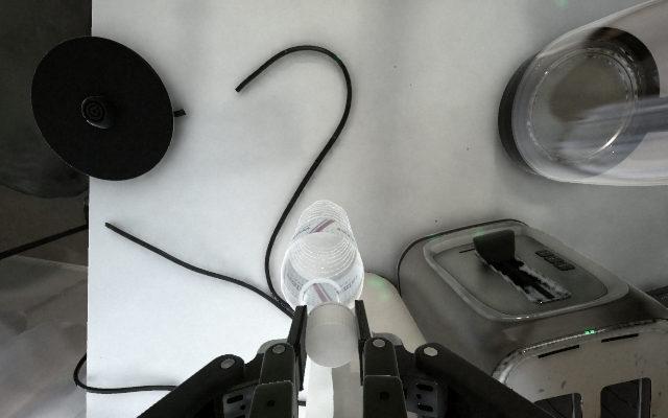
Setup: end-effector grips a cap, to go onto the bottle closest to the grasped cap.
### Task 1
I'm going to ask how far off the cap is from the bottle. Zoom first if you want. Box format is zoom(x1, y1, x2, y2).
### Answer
zoom(290, 260, 400, 370)
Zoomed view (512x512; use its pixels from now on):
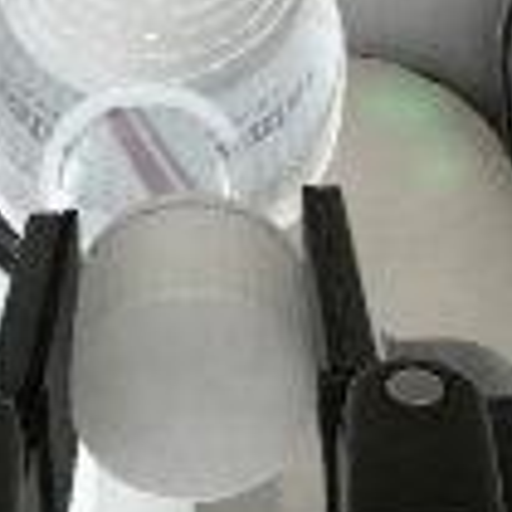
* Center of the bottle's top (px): (141, 256)
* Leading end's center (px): (190, 292)
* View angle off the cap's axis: 36°
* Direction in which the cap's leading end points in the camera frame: [-0.02, -0.23, 0.97]
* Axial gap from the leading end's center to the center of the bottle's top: 3.7 mm
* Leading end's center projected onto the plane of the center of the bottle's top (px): (190, 273)
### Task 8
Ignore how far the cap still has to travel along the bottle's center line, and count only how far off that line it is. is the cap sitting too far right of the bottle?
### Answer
yes
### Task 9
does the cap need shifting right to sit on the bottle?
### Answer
no
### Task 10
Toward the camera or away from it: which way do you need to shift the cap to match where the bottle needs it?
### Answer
Toward
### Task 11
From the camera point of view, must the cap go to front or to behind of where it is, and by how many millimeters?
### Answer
To front, 2.4 mm
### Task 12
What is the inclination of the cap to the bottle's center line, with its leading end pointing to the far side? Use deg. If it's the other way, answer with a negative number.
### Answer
0
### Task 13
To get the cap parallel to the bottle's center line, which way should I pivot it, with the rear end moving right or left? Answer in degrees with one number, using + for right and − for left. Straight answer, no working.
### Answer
0
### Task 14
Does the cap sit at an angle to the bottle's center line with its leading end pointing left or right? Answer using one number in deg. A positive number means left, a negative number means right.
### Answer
0
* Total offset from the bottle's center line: 6.5 mm
